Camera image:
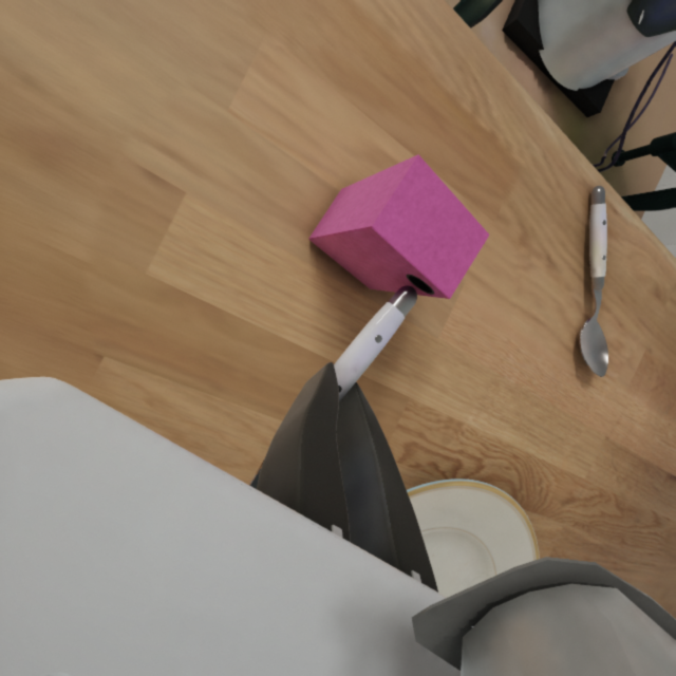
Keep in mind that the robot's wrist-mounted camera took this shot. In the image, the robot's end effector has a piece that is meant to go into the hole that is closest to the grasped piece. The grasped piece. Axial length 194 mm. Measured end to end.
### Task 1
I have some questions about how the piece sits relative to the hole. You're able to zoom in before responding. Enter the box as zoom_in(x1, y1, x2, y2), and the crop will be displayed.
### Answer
zoom_in(310, 250, 460, 400)
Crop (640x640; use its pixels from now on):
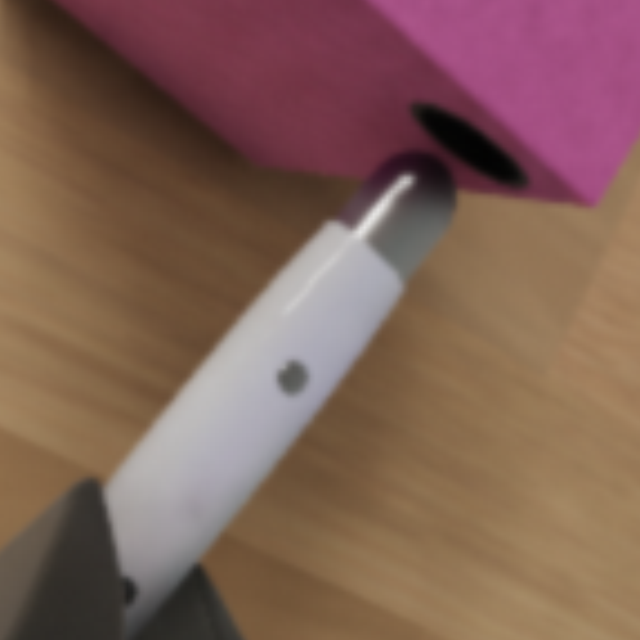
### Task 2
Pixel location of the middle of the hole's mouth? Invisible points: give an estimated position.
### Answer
(469, 145)
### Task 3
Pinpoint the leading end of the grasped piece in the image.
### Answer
(440, 161)
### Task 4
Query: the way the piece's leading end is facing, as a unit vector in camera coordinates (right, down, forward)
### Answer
[0.63, -0.77, 0.10]
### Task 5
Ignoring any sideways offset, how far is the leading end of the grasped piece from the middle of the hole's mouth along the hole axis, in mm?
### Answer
1.4 mm
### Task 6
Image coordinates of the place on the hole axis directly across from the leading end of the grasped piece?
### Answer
(463, 155)
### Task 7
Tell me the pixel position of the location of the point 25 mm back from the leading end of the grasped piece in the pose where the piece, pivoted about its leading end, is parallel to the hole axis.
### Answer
(335, 330)
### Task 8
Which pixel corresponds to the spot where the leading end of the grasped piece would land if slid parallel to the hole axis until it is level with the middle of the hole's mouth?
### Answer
(446, 152)
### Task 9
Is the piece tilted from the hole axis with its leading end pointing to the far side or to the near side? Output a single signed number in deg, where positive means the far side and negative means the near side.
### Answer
2
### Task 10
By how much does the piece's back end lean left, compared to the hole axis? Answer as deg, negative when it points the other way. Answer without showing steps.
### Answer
7
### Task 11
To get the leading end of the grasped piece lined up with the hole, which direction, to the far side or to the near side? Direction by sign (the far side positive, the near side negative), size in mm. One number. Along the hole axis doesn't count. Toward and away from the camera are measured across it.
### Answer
-7.0
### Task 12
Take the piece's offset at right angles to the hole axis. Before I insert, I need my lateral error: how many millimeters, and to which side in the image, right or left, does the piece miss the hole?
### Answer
2.0 mm, left
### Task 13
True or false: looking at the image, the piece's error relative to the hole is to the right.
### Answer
False
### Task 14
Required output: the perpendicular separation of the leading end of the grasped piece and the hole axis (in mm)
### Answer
7.2
